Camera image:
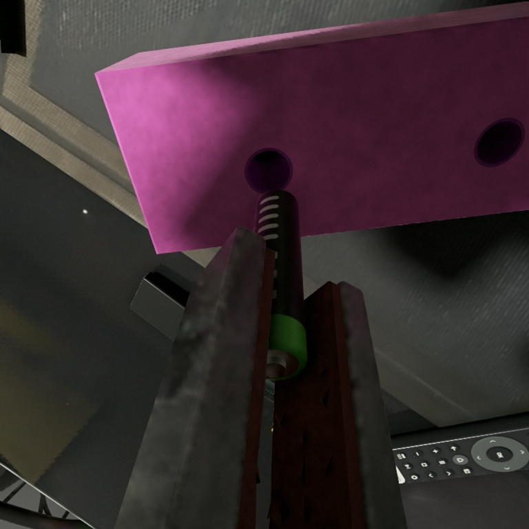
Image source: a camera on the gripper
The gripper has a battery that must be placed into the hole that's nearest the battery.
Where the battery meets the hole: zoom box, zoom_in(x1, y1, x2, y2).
zoom_in(100, 80, 370, 350)
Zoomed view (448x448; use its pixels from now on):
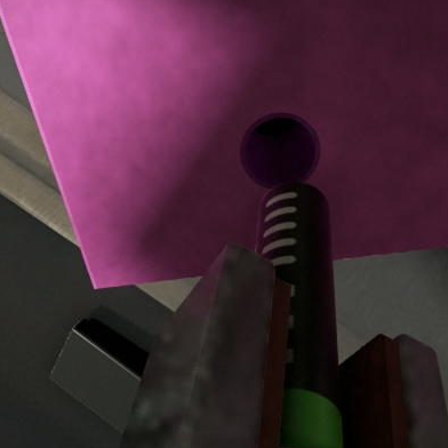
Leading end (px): (294, 210)
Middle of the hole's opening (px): (280, 152)
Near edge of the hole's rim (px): (274, 118)
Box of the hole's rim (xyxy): [245, 117, 315, 185]
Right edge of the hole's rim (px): (315, 146)
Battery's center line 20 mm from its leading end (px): (292, 302)
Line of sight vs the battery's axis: 33°
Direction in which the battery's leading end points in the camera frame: [0.04, -0.67, 0.74]
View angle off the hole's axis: 22°
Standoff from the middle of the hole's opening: 27.5 mm
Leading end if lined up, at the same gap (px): (291, 223)
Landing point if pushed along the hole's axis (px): (282, 141)
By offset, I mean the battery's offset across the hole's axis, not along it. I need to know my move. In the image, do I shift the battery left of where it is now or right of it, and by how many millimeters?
Left of it, 0.7 mm
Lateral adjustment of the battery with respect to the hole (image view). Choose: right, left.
Left
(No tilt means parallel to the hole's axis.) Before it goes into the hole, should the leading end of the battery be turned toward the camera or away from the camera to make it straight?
away
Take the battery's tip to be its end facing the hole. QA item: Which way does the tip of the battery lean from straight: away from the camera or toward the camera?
The tip leans 6° toward the camera.
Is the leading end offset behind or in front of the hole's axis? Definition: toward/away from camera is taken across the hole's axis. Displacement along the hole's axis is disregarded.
In front
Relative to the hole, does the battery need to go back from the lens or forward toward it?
Back from the lens, 2.0 mm.
